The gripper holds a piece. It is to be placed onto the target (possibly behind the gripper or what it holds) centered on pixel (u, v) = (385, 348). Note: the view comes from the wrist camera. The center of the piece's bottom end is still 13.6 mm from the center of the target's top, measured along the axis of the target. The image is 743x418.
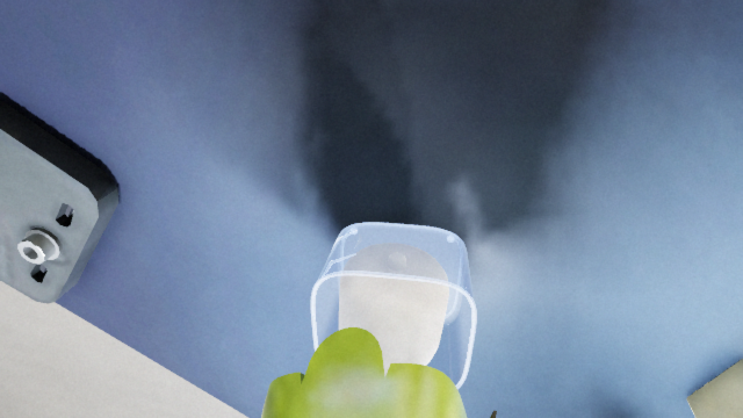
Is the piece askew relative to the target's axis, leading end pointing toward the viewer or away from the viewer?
toward

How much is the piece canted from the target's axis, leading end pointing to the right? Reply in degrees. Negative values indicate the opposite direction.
-5

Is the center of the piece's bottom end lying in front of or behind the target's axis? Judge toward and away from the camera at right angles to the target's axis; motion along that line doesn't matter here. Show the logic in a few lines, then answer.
Leading end at [377, 383], target at [385, 348]
Gap along the axis ≈ 13.6 mm
Pushed straight on, it lands at [384, 341]
Its miss has a component of 6.0 px toward the viewer
Scale that way ≈ 2.54 px/mm
Offset = 6.0 / 2.54 = 2.4 mm
Answer: in front

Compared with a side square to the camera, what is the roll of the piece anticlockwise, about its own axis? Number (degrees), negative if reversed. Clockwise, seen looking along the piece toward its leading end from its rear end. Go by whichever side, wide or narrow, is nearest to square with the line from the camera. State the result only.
18

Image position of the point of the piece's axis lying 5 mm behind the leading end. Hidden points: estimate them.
[376, 402]

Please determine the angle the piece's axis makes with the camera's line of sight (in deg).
60°

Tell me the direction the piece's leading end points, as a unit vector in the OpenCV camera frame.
[0.08, -0.61, 0.79]
